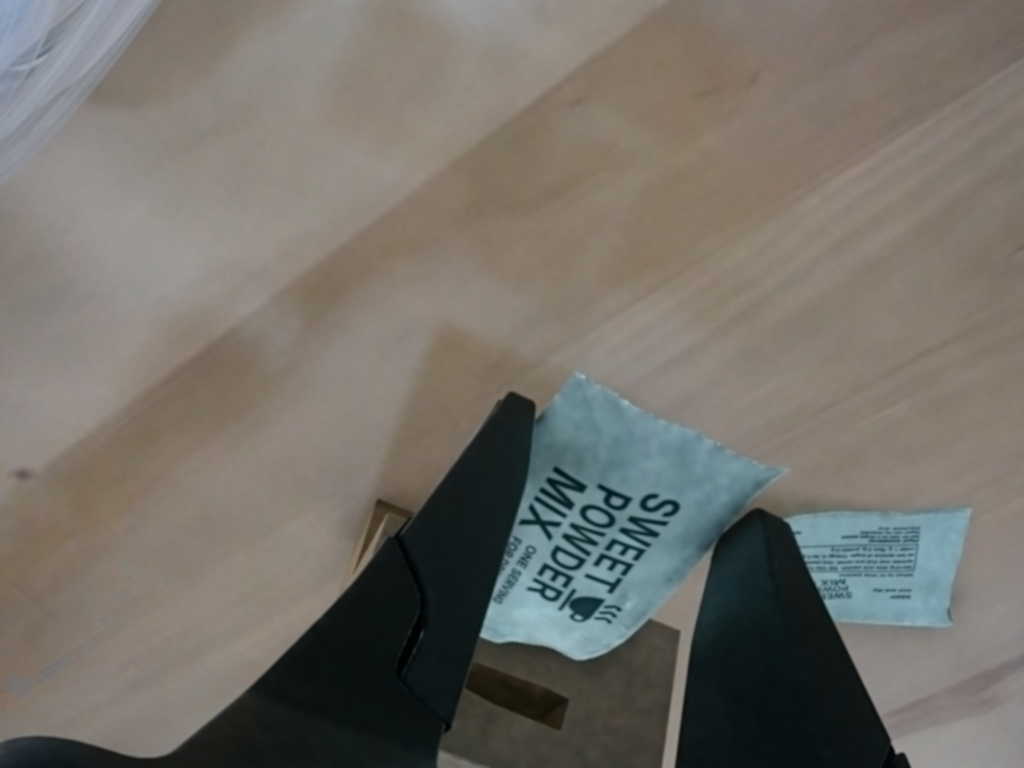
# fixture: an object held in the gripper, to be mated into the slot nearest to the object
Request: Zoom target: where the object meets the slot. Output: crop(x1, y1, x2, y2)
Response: crop(220, 148, 840, 768)
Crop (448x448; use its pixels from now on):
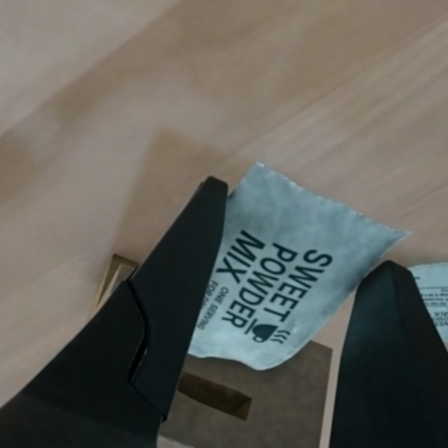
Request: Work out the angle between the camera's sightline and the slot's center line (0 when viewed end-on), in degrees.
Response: 24 degrees
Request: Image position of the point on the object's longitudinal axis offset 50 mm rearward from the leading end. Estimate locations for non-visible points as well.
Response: (309, 231)
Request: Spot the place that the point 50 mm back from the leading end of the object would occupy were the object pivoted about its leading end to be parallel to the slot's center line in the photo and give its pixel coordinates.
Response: (285, 254)
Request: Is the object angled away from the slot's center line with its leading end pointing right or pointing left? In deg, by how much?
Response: Left, 6 degrees
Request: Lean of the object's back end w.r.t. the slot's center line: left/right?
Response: Right
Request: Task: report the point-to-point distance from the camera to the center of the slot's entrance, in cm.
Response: 17.6 cm
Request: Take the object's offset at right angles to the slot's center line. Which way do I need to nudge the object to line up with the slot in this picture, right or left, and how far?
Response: Right, 4.0 mm
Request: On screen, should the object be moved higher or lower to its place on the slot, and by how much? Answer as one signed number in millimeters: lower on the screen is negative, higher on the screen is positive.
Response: -3.0 mm
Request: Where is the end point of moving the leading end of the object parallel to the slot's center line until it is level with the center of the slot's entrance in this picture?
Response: (172, 370)
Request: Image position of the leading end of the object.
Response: (193, 349)
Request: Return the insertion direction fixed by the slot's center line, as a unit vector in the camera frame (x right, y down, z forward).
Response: [-0.34, 0.53, 0.78]
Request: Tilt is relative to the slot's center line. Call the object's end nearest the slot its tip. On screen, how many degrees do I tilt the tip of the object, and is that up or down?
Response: 7°, up
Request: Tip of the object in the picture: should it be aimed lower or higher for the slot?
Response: higher
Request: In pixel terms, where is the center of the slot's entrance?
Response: (188, 384)
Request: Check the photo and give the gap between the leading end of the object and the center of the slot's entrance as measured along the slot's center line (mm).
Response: 15.9 mm
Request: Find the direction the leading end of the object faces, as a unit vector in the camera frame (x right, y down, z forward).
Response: [-0.43, 0.60, 0.67]
